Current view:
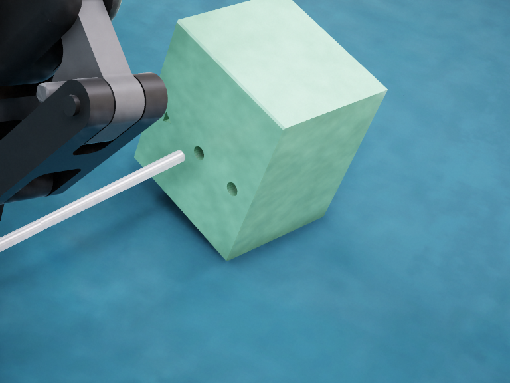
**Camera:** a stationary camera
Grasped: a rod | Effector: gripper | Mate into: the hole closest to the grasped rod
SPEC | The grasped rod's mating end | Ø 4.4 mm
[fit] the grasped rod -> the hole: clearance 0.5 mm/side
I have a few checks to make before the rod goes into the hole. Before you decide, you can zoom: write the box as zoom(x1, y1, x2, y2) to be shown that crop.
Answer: zoom(120, 110, 220, 210)
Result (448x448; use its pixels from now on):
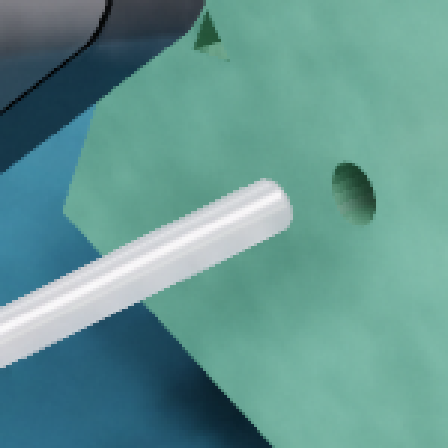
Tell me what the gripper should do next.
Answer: Tilt the rod's tail end 5° toward the top of the picture and 6° to the near side, pivoting on its leading end. Shift the rod 1.5 mm toward the bottom of the picture. Then slide it straight in.
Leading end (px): (278, 202)
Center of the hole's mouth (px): (353, 194)
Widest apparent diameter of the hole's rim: 67 px
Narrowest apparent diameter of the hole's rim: 40 px
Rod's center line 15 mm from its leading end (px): (125, 276)
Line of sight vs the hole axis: 53°
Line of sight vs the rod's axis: 60°
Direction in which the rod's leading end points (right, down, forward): [0.74, -0.40, 0.54]
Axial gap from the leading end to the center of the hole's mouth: 6.8 mm
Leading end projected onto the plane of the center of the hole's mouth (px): (344, 177)
